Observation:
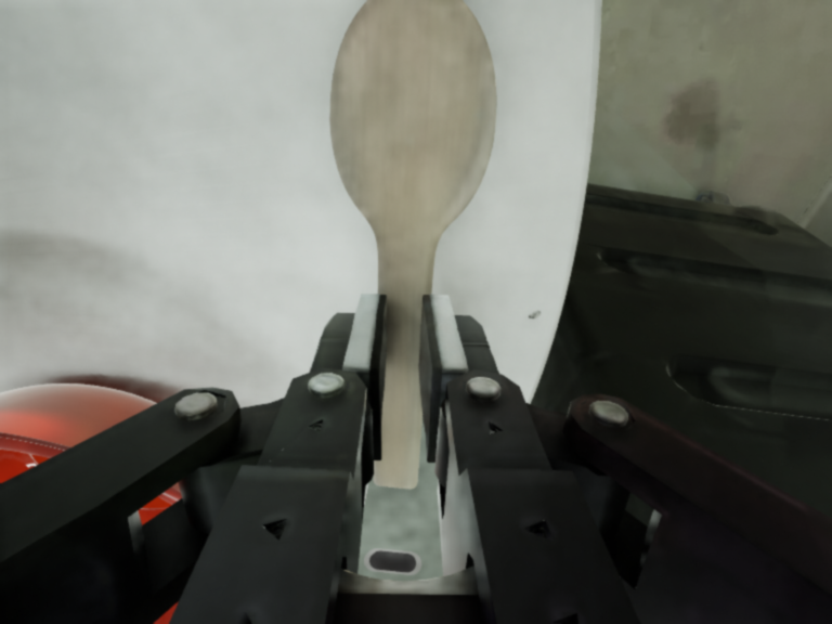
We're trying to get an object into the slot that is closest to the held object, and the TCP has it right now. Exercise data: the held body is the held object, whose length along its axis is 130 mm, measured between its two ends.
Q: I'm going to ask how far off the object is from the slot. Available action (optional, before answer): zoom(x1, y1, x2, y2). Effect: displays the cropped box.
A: zoom(320, 324, 620, 624)
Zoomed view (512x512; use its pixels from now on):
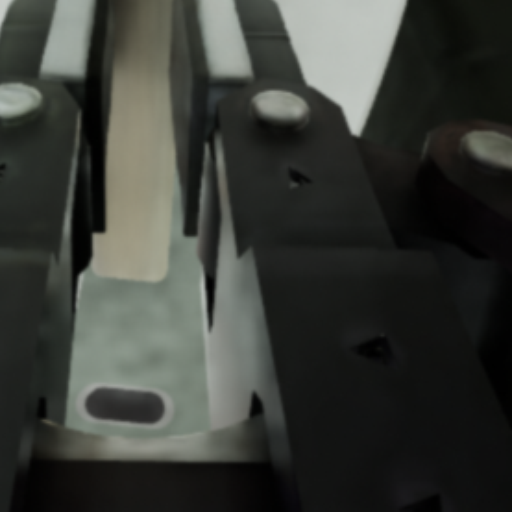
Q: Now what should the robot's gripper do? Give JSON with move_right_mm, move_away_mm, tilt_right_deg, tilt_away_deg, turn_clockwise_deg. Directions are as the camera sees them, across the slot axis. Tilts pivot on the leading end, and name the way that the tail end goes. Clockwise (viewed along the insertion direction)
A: {"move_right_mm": -0.4, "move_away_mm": -13.5, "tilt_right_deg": -1, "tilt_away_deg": -5, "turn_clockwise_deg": 0}
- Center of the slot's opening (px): [125, 405]
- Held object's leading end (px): [129, 272]
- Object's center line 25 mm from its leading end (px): [133, 172]
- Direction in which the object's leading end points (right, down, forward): [-0.05, 0.87, 0.50]
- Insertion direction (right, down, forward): [-0.04, 0.82, 0.57]
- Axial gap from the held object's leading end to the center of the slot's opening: 0.0213 m
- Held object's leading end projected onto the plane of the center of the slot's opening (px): [128, 336]
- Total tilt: 5°
